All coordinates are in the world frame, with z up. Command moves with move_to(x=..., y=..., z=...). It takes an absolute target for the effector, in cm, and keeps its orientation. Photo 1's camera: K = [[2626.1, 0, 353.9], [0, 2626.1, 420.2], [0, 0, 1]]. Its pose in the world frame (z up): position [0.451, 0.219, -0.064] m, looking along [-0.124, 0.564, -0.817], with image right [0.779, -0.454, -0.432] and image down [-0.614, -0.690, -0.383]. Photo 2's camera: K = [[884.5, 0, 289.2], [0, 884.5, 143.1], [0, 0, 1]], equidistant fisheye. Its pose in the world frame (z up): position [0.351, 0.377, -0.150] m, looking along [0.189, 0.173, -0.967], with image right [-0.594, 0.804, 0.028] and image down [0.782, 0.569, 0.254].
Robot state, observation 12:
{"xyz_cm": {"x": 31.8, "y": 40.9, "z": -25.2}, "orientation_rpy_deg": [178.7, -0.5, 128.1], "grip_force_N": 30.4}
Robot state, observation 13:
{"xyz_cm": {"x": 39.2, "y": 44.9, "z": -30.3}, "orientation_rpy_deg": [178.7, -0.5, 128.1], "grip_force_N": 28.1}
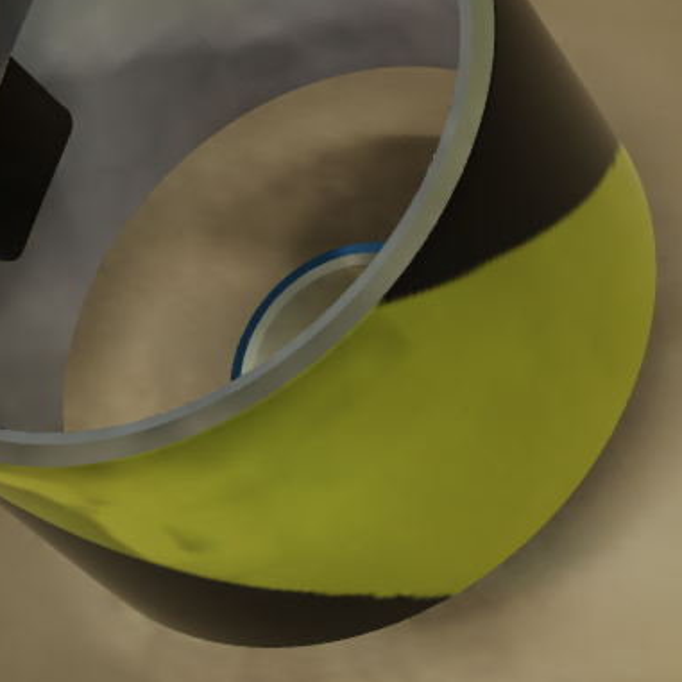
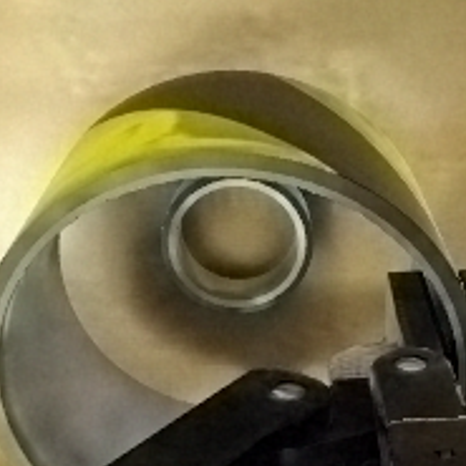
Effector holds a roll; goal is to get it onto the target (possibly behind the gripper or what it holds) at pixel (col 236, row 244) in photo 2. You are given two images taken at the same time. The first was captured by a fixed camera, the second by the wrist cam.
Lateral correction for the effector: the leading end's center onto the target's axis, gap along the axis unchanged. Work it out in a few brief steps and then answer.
Now at {"x": 39.2, "y": 44.9, "z": -30.3}
Move by {"x": -0.2, "y": -0.1, "z": 0.0}
x: 39.2 - 0.2 = 39.0
y: 44.9 - 0.1 = 44.8
z: -30.3 + 0.0 = -30.3
Final answer: move_to(x=39.0, y=44.8, z=-30.3)
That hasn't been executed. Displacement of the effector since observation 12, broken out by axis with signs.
{"x": 7.4, "y": 4.0, "z": -5.1}
